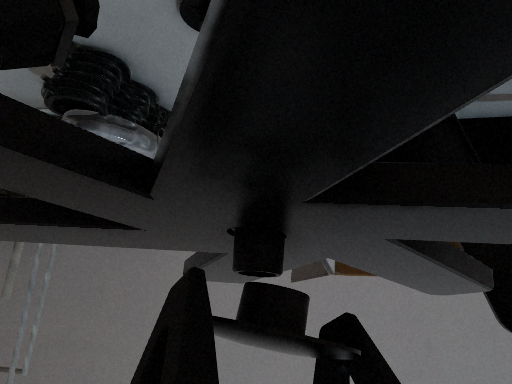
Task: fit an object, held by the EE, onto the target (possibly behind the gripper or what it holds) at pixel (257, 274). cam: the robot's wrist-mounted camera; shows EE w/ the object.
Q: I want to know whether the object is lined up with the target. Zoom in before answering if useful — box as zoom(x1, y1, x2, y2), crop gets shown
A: zoom(210, 224, 370, 384)
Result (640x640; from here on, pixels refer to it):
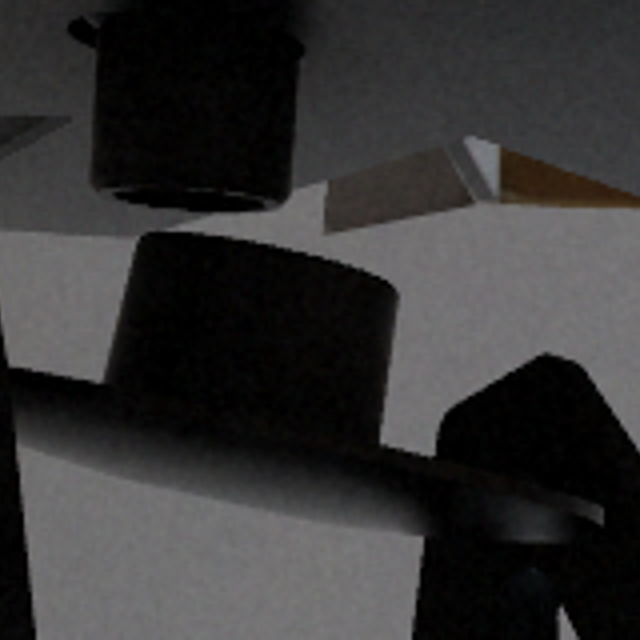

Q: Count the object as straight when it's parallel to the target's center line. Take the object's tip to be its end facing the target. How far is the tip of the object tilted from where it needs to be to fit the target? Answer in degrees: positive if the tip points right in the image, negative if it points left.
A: +8°

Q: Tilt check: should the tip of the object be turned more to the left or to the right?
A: left

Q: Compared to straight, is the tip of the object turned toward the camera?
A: No

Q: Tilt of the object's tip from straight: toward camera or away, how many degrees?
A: Away, 2°

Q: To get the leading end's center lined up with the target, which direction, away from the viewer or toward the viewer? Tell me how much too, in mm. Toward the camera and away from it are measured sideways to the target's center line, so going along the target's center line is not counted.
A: Can't tell exactly from this view: somewhere between 2.0 mm toward and 8.0 mm away. I'd look again from closer, or from another side.

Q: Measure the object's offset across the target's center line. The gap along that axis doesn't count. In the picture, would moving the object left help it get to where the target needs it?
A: Yes

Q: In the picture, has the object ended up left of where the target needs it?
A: No
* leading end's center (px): [268, 263]
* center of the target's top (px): [188, 200]
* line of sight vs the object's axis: 82 degrees
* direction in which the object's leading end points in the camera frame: [0.21, -0.92, 0.32]
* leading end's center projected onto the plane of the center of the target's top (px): [272, 202]
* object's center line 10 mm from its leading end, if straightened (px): [259, 408]
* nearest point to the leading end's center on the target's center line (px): [184, 261]
